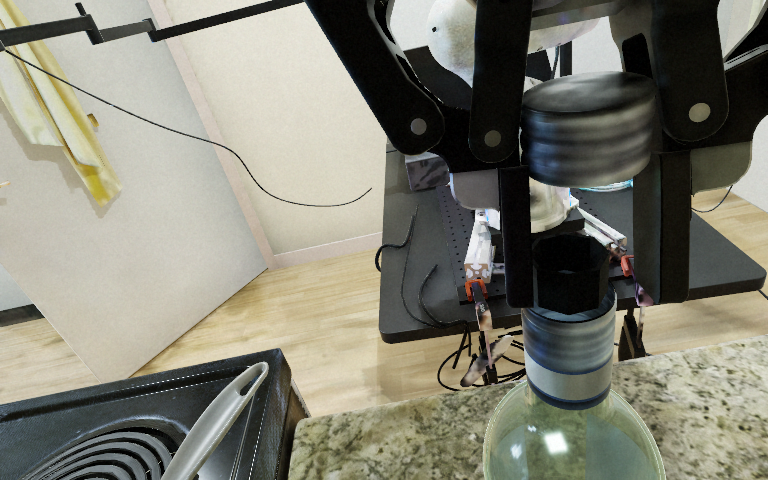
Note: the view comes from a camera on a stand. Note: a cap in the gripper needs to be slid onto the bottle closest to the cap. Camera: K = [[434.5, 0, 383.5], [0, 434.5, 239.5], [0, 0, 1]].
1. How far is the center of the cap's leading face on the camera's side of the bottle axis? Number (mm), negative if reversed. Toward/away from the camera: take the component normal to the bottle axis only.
7

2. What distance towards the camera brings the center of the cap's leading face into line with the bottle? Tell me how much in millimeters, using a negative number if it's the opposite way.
-7

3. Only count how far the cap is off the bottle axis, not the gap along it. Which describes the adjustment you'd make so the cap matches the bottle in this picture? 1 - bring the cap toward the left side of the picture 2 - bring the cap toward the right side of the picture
1

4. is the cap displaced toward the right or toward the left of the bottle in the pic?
toward the right

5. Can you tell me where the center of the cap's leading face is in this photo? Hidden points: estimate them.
[582, 161]

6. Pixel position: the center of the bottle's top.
[566, 252]

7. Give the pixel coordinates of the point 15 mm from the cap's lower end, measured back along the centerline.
[583, 103]

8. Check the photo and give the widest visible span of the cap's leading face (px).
128 px

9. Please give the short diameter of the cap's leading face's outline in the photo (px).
51 px

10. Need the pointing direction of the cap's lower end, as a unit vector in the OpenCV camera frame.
[0.22, 0.82, 0.52]

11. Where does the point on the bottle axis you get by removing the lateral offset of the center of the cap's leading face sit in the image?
[565, 150]

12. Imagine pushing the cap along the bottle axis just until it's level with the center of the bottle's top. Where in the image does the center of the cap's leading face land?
[580, 267]
